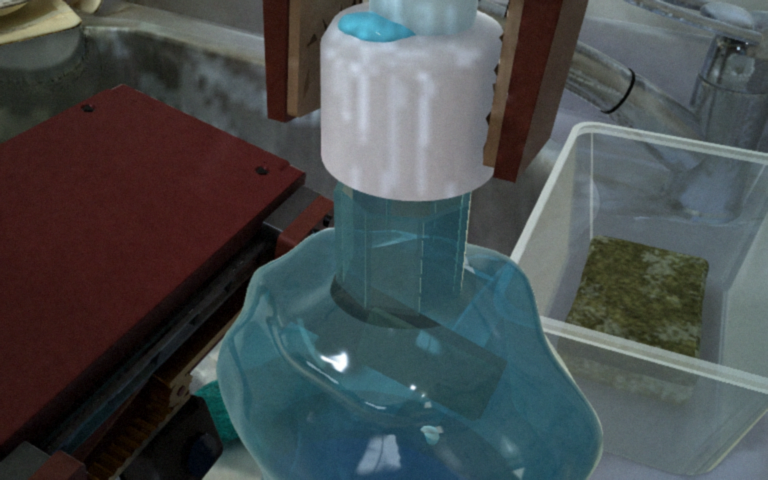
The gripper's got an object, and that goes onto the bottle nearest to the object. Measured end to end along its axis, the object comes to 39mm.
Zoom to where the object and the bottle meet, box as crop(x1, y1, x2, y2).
crop(230, 0, 540, 310)
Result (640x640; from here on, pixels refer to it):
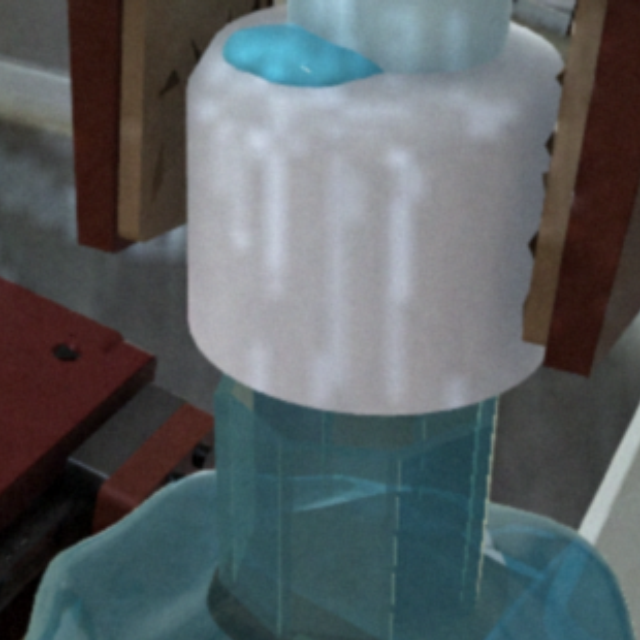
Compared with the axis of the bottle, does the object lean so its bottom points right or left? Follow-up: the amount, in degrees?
left, 1°
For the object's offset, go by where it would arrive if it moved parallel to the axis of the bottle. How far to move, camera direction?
1 mm toward the camera.
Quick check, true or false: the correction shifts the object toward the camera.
True
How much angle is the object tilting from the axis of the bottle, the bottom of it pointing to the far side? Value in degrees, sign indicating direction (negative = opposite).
1
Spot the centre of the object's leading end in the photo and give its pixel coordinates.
(369, 317)
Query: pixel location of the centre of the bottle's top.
(360, 380)
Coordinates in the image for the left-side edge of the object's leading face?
(189, 307)
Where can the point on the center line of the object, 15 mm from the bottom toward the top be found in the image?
(380, 151)
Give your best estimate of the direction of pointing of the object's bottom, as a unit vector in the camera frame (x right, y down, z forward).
[-0.04, 0.81, 0.58]
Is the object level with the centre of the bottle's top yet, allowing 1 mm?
no
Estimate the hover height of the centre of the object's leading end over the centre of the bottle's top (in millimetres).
5 mm
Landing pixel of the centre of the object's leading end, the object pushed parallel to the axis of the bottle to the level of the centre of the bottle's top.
(367, 372)
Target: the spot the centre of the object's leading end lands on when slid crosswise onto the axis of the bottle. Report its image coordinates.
(362, 325)
